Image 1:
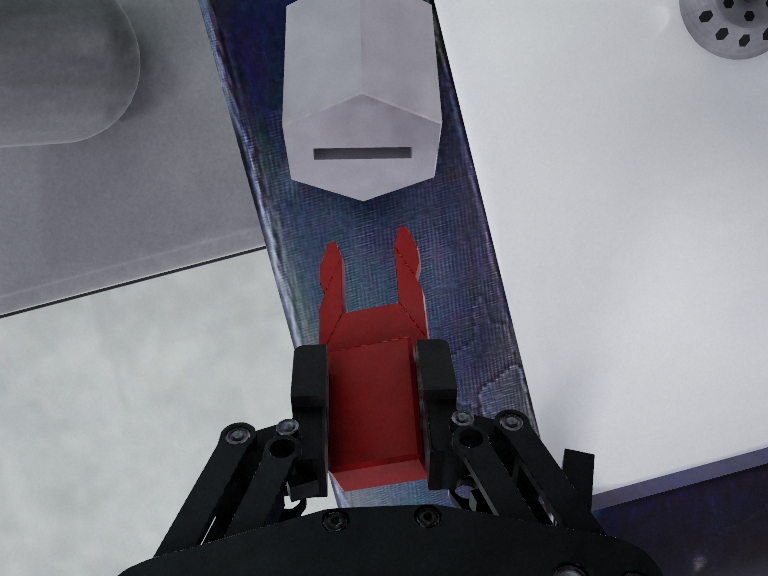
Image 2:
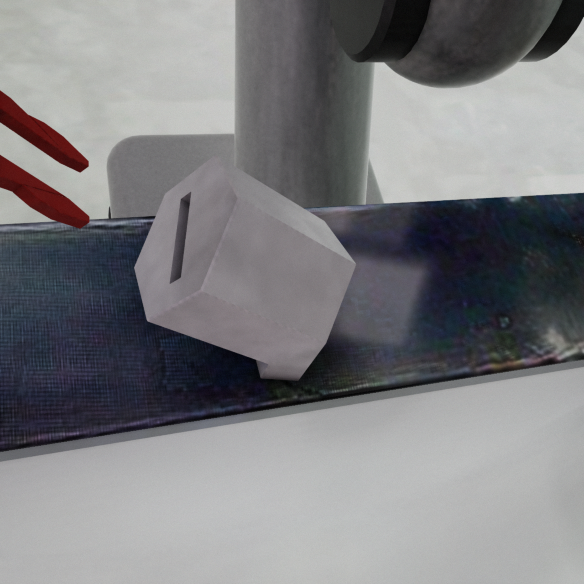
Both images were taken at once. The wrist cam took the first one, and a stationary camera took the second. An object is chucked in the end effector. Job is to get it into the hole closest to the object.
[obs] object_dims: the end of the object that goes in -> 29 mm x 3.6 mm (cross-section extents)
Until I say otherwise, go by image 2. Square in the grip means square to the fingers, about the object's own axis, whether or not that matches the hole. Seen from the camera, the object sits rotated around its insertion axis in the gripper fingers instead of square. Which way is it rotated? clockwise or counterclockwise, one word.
counterclockwise
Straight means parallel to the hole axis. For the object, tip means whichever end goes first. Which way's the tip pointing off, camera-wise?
Away from the camera.
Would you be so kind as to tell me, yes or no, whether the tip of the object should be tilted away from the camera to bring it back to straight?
No
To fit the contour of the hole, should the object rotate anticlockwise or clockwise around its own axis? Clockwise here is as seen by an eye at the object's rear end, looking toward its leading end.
Clockwise
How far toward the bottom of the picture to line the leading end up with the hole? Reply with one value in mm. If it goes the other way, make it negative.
-0.9
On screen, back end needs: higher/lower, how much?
Lower, 8°
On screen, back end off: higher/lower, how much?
Higher, 8°
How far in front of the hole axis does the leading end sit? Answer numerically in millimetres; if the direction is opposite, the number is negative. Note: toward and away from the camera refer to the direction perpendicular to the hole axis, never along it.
0.4
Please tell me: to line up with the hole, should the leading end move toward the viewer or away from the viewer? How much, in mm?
Away, 0.4 mm
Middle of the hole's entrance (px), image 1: [362, 153]
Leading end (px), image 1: [368, 238]
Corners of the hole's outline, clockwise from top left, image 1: [312, 148], [412, 146], [411, 158], [313, 159]
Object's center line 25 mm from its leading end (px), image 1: [371, 303]
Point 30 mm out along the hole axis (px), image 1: [365, 235]
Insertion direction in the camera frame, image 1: [-0.03, -0.89, 0.45]
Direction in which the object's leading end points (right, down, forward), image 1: [-0.05, -0.76, 0.65]
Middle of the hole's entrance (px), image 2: [180, 236]
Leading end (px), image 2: [84, 193]
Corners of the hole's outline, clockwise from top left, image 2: [180, 199], [191, 191], [180, 277], [169, 284]
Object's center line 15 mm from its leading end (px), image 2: [37, 162]
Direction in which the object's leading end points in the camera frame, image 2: [0.52, 0.40, 0.76]
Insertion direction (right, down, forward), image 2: [0.71, 0.34, 0.61]
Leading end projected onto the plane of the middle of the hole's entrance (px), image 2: [180, 239]
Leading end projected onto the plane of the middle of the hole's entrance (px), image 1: [365, 153]
